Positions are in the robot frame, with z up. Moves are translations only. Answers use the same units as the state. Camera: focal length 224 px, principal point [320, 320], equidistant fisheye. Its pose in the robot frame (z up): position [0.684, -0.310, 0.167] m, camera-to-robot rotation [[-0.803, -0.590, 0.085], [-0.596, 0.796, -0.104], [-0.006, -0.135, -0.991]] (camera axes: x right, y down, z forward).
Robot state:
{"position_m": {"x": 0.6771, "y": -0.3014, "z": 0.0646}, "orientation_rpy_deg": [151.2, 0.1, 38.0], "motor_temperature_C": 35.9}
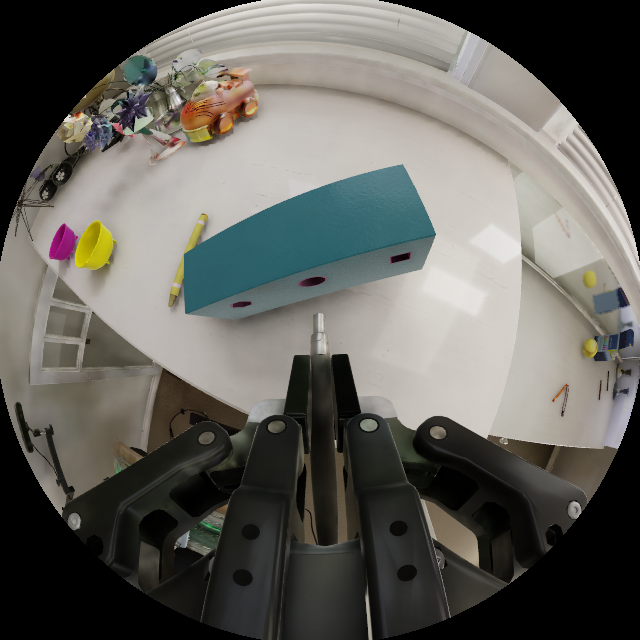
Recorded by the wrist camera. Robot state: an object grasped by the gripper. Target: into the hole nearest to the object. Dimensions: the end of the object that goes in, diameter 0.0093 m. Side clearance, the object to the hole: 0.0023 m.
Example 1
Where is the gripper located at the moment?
{"x": 0.6771, "y": -0.3014, "z": 0.0646}

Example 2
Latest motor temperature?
35.9 C
